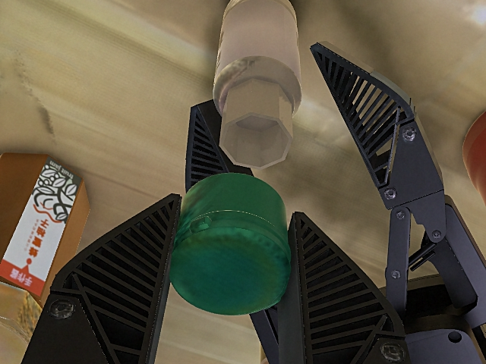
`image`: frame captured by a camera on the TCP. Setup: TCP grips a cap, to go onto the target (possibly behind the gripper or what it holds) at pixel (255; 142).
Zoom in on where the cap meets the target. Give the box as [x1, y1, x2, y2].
[90, 40, 390, 340]
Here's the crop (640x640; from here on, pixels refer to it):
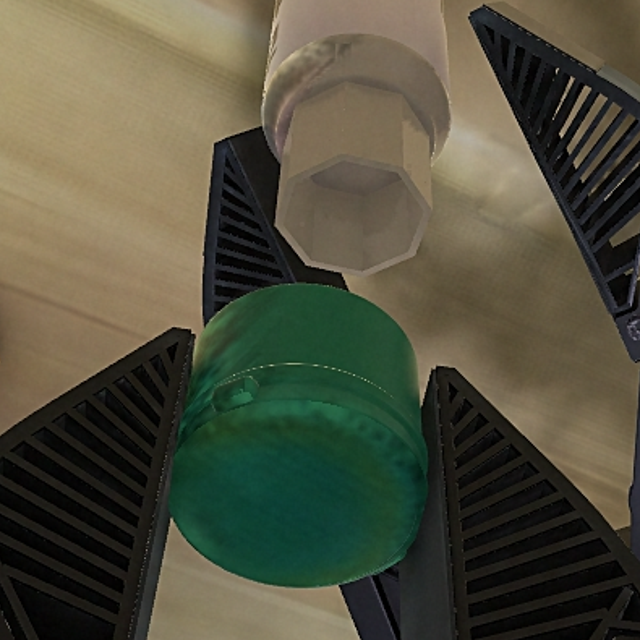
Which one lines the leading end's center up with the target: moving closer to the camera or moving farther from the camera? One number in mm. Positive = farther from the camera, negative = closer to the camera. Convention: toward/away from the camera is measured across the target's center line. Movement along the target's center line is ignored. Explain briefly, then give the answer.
Leading end at (305, 374), target at (353, 218)
Gap along the axis ≈ 44.7 mm
Pushed straight on, it lands at (318, 188)
Its miss has a component of 28.0 px closer to the camera
Scale that way ≈ 4.53 px/mm
Offset = 28.0 / 4.53 = 6.2 mm
So: 6.2
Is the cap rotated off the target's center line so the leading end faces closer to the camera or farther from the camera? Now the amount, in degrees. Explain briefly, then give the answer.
Leading end at (305, 374)
20 mm back along its center line: (298, 471)
If it were straight, that would be at (297, 482)
The difference has a component of 10.8 px closer to the camera
At about 4.79 px/mm, that's 10.8 / 4.79 = 2.3 mm
Its tail end leans asin(2.3 / 20) = 7° that way, so its leading end points farther from the camera
So: Farther, 7°
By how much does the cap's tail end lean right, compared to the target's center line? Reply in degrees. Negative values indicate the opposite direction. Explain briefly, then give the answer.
Leading end at (305, 374)
20 mm back along its center line: (298, 471)
If it were straight, that would be at (297, 482)
The difference has a component of 0.7 px right
At about 7.52 px/mm, that's 0.7 / 7.52 = 0.1 mm
Its tail end leans asin(0.1 / 20) = 0° that way
So: 0
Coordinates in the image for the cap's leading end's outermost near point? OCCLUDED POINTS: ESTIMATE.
(308, 281)
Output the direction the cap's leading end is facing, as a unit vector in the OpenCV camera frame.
[0.03, -0.59, 0.81]
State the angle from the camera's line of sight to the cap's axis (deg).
40°
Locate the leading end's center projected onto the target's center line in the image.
(346, 405)
